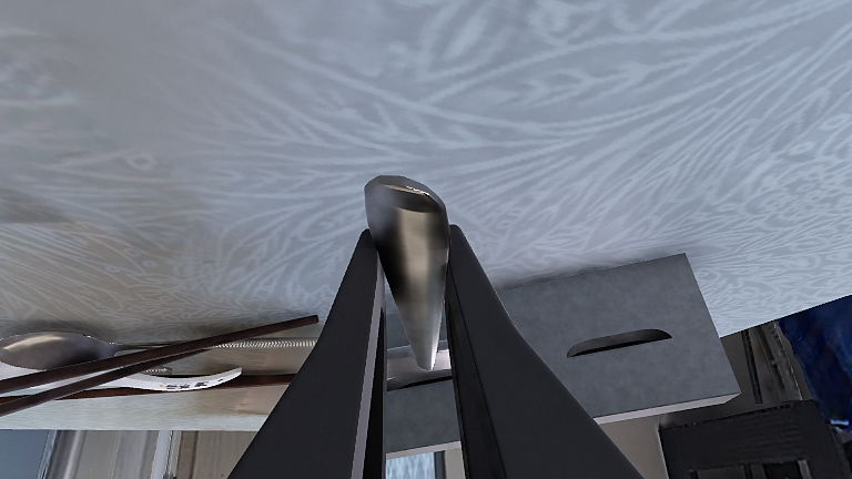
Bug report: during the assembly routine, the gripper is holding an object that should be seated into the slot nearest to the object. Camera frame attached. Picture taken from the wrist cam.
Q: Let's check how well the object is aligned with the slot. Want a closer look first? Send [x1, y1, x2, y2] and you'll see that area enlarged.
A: [120, 89, 510, 479]
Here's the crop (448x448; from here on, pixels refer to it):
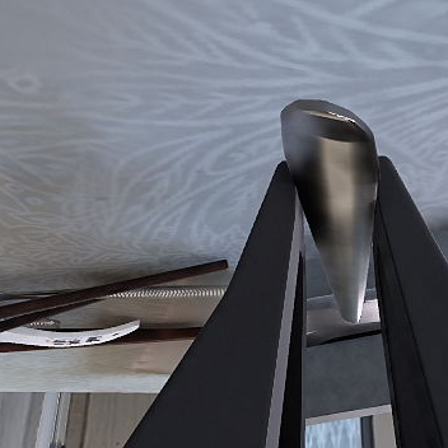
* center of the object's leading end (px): (349, 325)
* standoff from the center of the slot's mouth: 7.2 mm

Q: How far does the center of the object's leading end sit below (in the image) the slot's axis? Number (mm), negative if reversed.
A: -0.6

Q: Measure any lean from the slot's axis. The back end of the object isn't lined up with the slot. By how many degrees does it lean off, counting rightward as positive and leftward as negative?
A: +12°

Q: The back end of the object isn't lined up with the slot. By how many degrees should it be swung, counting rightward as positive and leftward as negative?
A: -12°

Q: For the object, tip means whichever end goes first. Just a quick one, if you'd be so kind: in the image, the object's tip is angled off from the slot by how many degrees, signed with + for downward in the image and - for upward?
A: -4°

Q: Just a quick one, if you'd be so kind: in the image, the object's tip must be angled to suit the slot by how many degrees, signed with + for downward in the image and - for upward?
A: +4°
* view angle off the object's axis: 8°
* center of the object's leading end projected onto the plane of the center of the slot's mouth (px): (354, 329)
